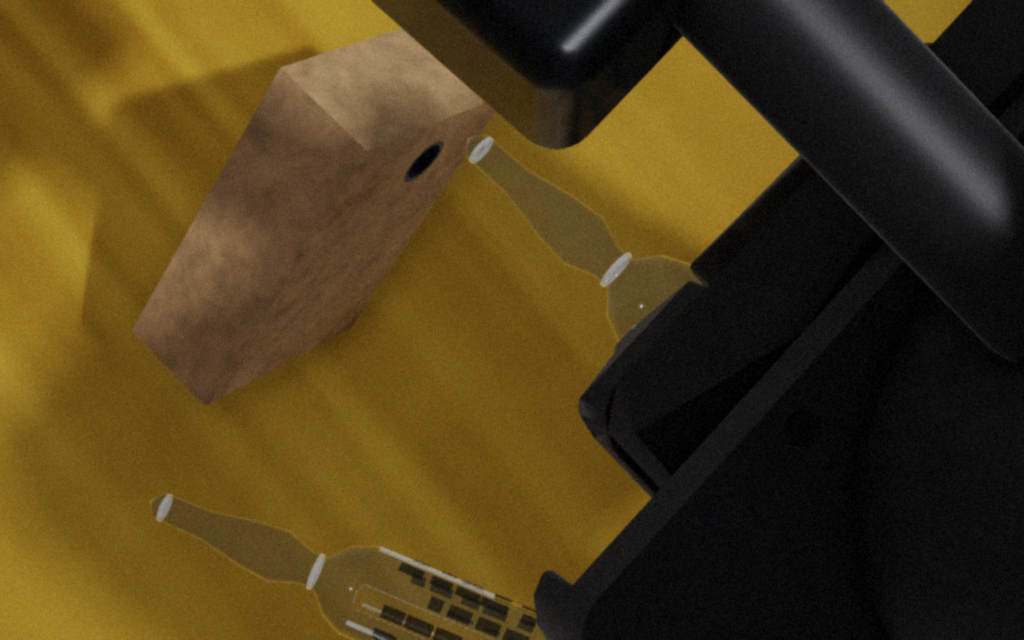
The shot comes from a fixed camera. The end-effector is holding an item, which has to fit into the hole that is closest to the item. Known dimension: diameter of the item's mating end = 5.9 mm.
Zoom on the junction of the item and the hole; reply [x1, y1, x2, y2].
[390, 10, 660, 280]
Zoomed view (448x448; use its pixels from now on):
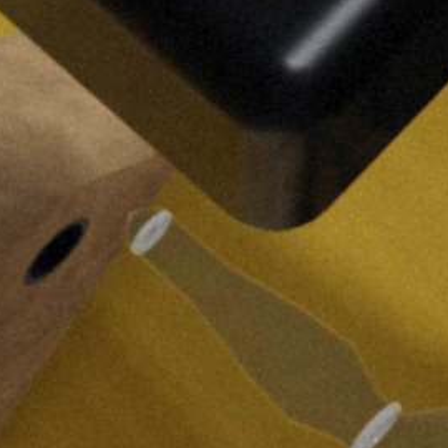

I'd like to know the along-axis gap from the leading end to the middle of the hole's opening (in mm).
4 mm

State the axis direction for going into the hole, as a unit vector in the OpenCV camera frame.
[-0.71, -0.68, 0.18]

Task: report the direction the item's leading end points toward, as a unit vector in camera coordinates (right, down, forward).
[-0.73, -0.66, 0.19]

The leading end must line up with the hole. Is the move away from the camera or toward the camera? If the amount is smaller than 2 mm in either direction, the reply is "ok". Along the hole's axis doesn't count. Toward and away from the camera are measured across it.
away

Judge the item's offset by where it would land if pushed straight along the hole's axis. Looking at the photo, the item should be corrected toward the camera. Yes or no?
No

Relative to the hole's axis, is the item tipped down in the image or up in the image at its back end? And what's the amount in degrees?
up, 2°

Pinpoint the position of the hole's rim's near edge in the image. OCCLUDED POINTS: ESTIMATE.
x=48, y=244

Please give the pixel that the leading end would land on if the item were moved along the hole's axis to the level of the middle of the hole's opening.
x=98, y=183

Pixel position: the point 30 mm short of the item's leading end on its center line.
x=359, y=417

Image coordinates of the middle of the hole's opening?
x=56, y=251

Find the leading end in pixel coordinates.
x=128, y=212

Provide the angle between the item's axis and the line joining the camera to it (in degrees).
74°

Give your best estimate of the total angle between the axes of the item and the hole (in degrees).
2°
